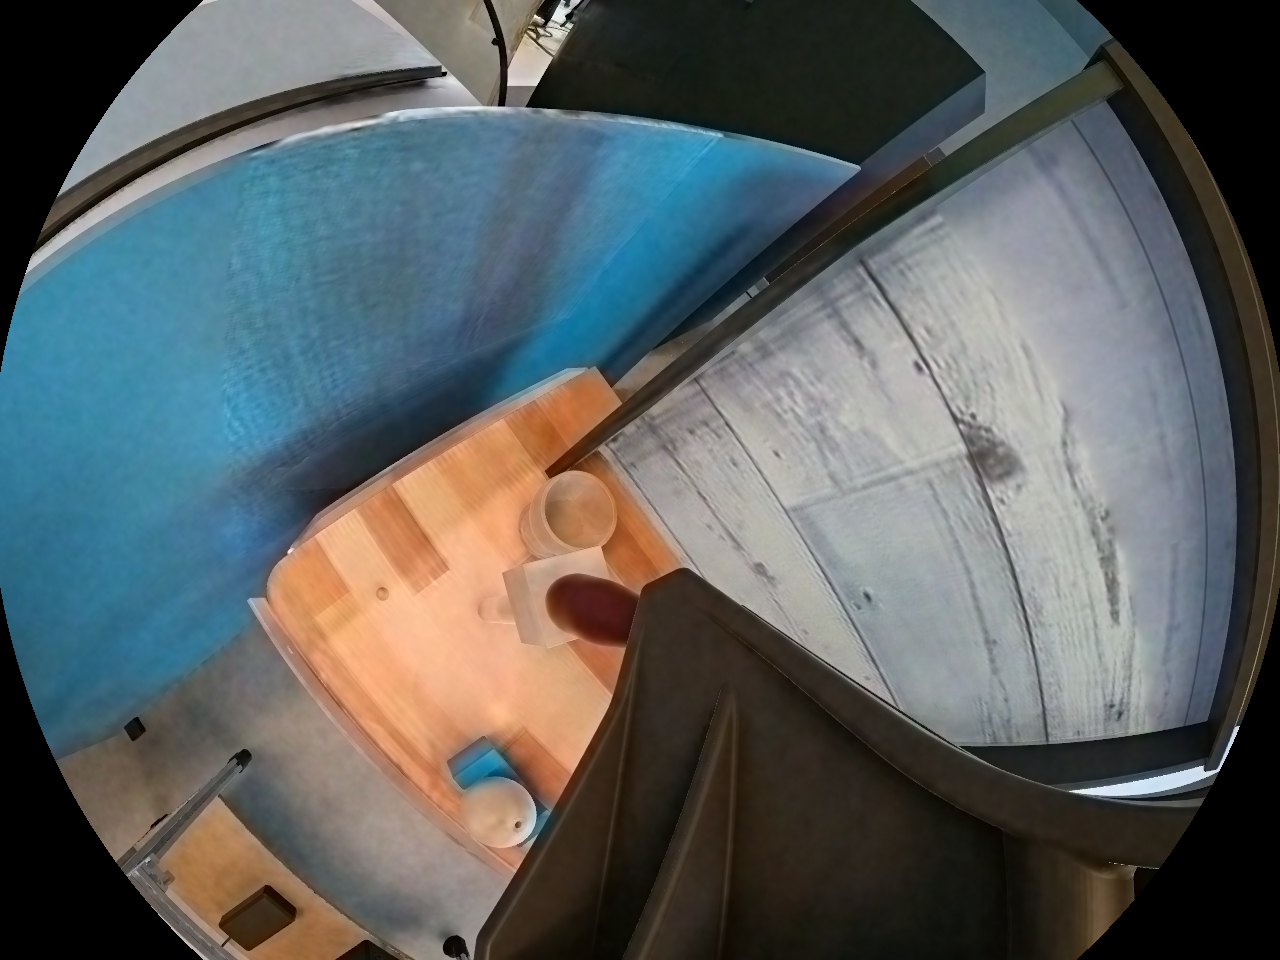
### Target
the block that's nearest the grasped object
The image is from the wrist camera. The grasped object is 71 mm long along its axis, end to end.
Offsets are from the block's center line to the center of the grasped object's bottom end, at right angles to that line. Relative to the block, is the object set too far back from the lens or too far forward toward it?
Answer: Too far forward toward the lens, 4.4 mm.

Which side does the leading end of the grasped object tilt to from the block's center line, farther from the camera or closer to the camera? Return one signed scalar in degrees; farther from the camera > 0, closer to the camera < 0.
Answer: -4

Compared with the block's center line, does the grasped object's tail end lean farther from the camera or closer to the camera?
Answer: farther

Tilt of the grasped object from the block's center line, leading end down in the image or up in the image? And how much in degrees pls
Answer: up, 12 degrees

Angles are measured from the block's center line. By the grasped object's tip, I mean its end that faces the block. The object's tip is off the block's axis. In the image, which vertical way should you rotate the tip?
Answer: Down

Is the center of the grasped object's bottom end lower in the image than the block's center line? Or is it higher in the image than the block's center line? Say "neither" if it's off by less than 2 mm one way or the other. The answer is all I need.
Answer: neither

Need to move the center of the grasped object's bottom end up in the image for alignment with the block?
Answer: yes

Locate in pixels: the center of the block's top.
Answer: (575,594)

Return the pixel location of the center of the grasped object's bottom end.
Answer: (567,600)

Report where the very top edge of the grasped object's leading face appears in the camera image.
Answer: (566,574)

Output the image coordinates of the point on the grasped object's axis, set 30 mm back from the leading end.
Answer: (619,618)

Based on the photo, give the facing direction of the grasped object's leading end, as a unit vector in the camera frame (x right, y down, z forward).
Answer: [-0.58, 0.08, 0.81]

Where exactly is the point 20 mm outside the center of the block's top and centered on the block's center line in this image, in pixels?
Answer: (601,591)

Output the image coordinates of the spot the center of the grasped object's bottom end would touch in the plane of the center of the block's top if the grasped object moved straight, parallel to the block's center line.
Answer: (562,601)

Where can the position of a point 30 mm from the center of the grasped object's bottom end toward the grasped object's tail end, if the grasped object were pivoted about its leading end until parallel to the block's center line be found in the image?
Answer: (610,595)
